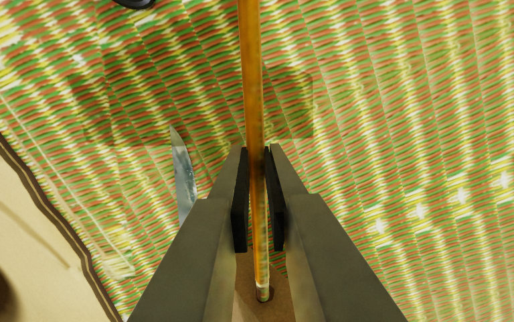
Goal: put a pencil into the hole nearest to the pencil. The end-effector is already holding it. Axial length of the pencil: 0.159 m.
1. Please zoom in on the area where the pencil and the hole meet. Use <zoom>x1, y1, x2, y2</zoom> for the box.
<zoom>230, 222, 330, 322</zoom>
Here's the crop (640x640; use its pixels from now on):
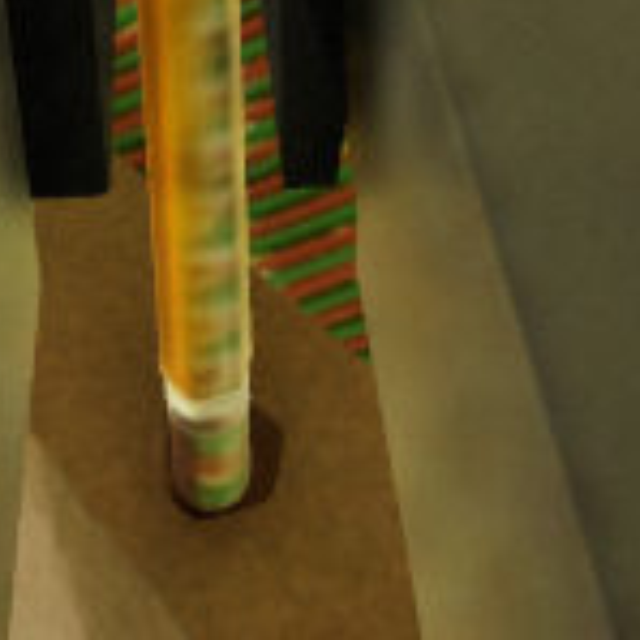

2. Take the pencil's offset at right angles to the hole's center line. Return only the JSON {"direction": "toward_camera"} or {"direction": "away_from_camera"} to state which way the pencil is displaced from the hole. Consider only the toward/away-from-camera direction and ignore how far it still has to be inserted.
{"direction": "toward_camera"}

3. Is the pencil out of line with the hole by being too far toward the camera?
Yes

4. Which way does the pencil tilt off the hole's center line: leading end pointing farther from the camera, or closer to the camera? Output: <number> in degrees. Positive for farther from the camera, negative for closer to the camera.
+6

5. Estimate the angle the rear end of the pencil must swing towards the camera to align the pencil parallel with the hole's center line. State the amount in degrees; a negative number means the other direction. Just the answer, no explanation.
-6

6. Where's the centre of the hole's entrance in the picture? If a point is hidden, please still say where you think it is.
(215,451)

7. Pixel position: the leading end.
(212,478)

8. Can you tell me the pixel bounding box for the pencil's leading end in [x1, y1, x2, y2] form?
[174, 441, 250, 518]

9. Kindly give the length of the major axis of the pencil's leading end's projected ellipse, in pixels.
78 px

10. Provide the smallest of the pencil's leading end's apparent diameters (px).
76 px

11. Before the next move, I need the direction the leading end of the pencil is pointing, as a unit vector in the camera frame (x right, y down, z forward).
[0.05, 0.95, 0.30]

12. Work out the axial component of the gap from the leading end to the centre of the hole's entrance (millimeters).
1.8 mm

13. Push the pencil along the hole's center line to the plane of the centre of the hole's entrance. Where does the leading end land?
(213,495)

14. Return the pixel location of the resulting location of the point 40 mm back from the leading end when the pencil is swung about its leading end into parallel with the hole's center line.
(194,79)

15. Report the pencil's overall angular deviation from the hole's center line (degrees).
6°

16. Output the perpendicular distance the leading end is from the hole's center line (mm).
4.3 mm
